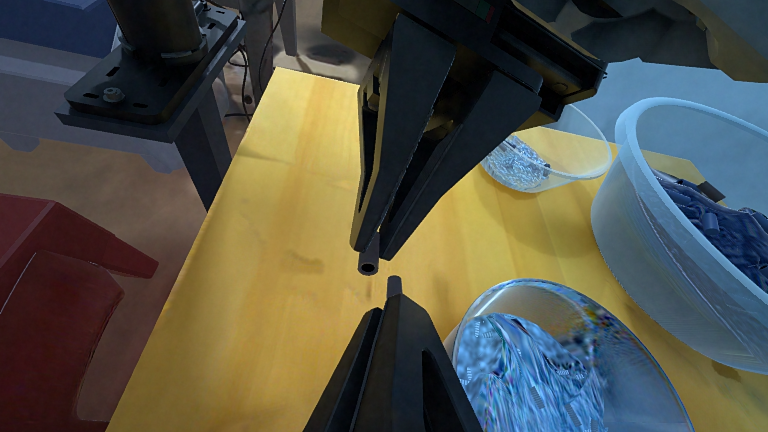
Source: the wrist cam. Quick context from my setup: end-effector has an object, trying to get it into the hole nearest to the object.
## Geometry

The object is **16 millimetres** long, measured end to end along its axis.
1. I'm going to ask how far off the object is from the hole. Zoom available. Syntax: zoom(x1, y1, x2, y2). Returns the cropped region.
zoom(350, 150, 500, 300)
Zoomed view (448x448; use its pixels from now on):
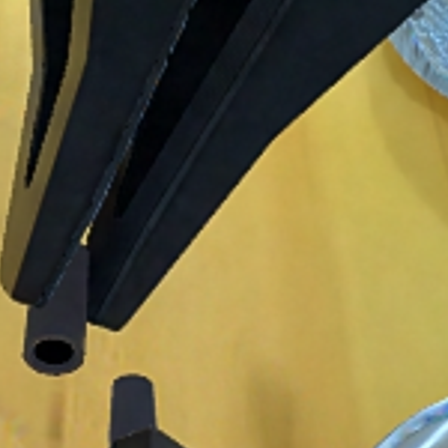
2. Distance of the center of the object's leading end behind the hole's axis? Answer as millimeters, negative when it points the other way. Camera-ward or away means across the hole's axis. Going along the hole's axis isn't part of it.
-15.2
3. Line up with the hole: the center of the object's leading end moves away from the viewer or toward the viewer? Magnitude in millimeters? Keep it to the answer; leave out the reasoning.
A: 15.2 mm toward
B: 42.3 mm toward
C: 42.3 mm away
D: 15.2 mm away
D
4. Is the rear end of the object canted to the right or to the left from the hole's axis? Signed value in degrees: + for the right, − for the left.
2
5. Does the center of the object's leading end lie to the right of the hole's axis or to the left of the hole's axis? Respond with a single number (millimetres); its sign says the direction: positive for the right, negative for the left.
9.7
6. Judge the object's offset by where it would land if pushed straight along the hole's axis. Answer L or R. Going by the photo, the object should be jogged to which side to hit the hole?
L
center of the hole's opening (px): (54, 355)
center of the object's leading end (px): (132, 385)
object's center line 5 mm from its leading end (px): (133, 426)
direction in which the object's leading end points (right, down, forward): [0.01, -0.70, 0.72]
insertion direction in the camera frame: [0.04, -0.63, 0.77]
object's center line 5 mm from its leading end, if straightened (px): (132, 424)
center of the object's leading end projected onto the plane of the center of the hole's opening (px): (134, 279)
